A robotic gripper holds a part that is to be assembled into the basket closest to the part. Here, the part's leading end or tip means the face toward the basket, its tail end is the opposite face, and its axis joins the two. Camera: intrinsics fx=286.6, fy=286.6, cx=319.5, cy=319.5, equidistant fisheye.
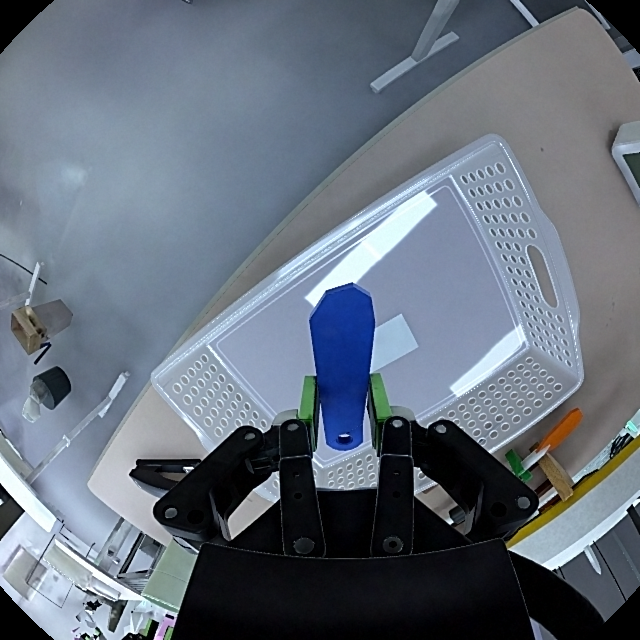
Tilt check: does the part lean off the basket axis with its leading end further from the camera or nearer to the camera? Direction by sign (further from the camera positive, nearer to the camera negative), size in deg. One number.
-7
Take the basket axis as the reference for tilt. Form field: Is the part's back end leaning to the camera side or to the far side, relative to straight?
The back end leans 7° to the far side.
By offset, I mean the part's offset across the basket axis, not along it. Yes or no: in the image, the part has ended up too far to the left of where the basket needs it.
Yes
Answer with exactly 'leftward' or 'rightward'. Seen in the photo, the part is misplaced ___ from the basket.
leftward
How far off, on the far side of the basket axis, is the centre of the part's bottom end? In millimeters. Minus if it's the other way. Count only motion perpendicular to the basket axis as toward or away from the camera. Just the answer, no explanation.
-28.1
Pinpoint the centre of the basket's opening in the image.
(398, 395)
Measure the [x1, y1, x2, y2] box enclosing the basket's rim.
[154, 139, 580, 526]
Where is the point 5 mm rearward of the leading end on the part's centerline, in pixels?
(346, 384)
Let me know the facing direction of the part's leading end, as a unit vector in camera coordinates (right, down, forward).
[0.03, -0.43, 0.90]
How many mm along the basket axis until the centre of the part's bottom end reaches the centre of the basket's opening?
11.7 mm
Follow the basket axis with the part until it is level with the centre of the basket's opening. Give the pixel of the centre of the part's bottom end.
(345, 368)
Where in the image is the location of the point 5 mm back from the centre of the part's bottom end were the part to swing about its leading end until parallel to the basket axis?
(346, 383)
